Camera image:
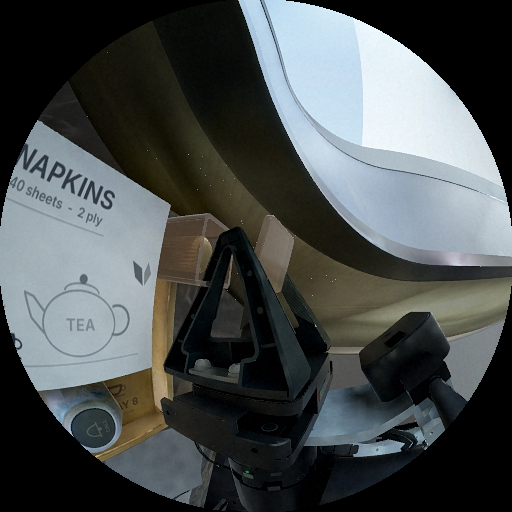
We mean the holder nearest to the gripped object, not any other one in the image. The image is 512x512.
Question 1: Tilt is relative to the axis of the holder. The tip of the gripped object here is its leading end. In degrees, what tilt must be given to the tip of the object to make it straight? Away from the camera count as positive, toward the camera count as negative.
-15°

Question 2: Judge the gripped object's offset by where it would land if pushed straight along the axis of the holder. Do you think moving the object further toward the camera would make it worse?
No

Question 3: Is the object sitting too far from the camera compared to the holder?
Yes

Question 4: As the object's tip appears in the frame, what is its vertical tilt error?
Tip tilted up

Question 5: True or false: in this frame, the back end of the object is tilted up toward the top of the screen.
False

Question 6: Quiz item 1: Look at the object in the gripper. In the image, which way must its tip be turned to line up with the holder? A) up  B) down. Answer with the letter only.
B
